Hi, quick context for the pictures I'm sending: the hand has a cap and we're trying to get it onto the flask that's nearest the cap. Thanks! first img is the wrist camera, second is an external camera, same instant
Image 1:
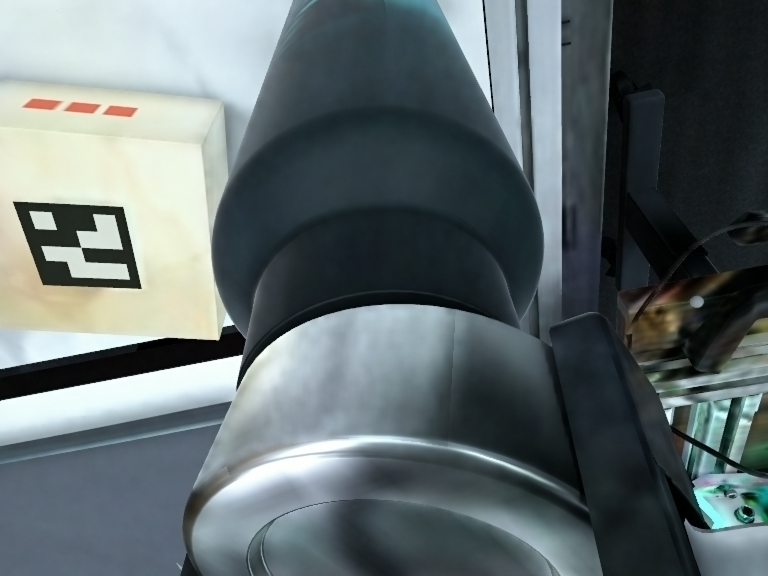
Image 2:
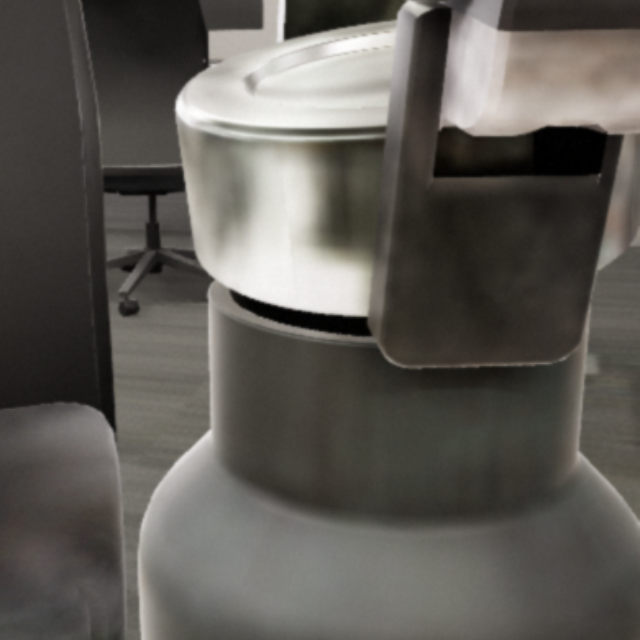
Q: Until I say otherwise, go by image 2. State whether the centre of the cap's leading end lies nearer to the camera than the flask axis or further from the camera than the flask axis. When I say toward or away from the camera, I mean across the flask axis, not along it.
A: further
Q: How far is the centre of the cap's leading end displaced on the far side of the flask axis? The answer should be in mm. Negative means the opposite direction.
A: 4.0
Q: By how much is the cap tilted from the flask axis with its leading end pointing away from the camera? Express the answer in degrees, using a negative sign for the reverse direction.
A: 9.5
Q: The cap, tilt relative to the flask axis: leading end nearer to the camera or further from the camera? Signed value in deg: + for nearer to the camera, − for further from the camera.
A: -9.5
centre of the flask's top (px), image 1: (387, 407)
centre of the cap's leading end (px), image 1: (417, 446)
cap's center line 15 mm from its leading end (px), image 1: (407, 538)
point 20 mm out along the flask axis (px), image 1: (395, 523)
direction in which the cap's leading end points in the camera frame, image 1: [0.14, -0.60, 0.79]
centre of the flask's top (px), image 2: (391, 286)
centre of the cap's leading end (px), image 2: (405, 225)
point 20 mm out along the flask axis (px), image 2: (396, 135)
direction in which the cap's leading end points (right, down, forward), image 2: [0.16, 0.90, 0.41]
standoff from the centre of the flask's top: 7.5 mm
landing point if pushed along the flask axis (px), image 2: (403, 279)
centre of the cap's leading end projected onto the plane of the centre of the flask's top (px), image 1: (413, 407)
